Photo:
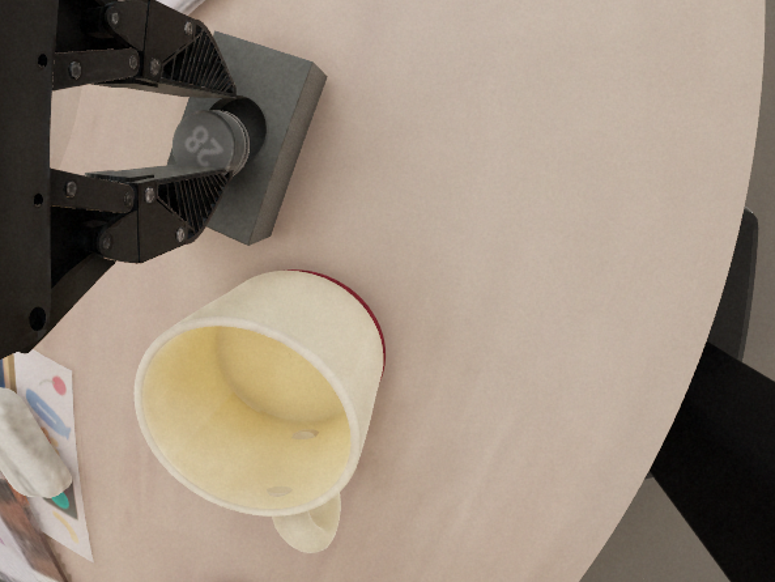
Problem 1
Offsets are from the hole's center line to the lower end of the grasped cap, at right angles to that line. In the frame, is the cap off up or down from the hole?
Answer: down

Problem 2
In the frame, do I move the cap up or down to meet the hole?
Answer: up

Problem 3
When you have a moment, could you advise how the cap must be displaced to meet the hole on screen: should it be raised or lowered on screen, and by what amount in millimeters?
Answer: Raised, 8.0 mm

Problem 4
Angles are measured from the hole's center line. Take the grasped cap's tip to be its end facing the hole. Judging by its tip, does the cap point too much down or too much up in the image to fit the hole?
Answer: up

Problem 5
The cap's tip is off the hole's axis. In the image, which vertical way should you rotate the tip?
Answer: Down

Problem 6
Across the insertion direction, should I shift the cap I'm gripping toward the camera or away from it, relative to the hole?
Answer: I should shift it toward the camera.

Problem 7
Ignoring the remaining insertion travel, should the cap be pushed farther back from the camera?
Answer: No.

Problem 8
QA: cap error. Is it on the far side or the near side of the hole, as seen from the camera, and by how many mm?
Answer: Far side, 1.9 mm
